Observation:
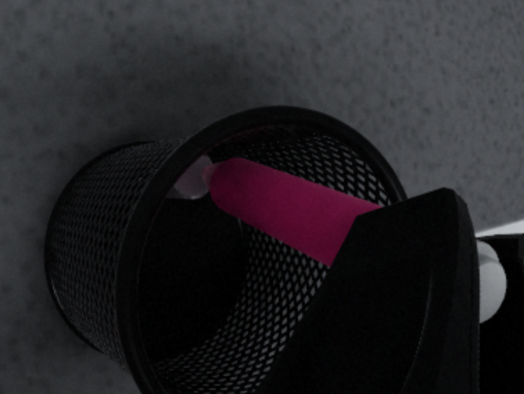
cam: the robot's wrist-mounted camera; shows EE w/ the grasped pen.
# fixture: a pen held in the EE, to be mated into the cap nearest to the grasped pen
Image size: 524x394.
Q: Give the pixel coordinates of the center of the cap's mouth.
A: (193, 174)
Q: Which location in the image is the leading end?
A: (205, 172)
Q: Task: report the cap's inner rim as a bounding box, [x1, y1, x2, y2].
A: [173, 152, 212, 196]
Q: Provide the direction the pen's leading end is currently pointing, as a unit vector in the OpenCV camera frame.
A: [-0.61, -0.24, 0.76]
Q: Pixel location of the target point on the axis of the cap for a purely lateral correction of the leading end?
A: (210, 174)
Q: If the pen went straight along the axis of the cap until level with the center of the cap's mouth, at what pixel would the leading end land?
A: (188, 172)
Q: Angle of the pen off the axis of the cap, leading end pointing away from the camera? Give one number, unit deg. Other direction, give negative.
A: +4
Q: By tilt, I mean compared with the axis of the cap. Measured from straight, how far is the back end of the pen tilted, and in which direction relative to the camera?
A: 4°, toward the camera
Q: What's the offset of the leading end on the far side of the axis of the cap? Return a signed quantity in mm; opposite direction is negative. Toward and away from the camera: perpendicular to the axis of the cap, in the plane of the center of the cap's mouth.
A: -1.9
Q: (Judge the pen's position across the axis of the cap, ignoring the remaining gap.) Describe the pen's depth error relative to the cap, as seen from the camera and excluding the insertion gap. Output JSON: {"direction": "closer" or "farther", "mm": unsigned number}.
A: {"direction": "closer", "mm": 1.9}
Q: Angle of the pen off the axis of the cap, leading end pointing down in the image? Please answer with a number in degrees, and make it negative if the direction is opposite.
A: -10
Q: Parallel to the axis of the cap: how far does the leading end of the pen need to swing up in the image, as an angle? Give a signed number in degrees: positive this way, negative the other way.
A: -10
